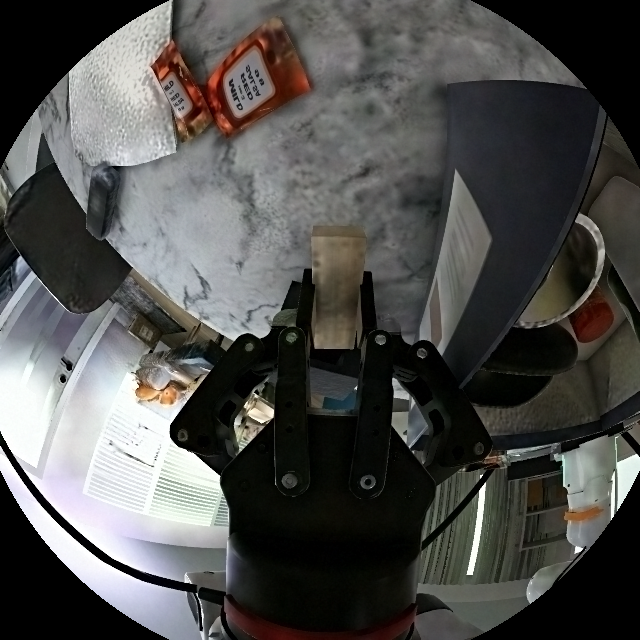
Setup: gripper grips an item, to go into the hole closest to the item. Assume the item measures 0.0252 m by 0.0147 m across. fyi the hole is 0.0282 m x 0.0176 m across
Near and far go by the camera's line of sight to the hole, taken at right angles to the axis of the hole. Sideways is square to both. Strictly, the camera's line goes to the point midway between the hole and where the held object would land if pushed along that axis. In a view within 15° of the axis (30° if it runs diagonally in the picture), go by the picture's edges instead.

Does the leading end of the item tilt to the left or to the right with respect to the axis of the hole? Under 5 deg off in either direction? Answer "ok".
right
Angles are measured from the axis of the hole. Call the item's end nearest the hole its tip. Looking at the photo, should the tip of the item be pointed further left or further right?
It should be pointed further left.
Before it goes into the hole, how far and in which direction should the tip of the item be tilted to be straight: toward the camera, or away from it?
8° away from the camera
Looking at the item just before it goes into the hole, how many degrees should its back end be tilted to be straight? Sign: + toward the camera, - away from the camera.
+8°
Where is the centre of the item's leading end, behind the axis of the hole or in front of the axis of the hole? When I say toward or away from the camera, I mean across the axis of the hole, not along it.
in front
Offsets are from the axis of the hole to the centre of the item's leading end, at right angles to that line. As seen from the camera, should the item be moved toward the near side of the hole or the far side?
far
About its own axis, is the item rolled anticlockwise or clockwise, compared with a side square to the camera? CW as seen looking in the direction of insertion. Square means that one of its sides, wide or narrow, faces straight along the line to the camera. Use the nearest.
anticlockwise
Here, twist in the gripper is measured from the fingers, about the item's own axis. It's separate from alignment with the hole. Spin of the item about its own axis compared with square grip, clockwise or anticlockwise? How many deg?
2 deg anticlockwise
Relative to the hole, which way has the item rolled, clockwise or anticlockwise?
anticlockwise
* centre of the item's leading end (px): [334, 341]
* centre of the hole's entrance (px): [326, 352]
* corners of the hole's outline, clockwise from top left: [311, 337], [345, 347], [342, 366], [306, 357]
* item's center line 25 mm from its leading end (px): [335, 311]
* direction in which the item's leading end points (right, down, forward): [0.01, 0.74, 0.67]
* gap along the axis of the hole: 27.7 mm
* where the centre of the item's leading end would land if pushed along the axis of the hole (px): [325, 359]
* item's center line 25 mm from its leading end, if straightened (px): [343, 319]
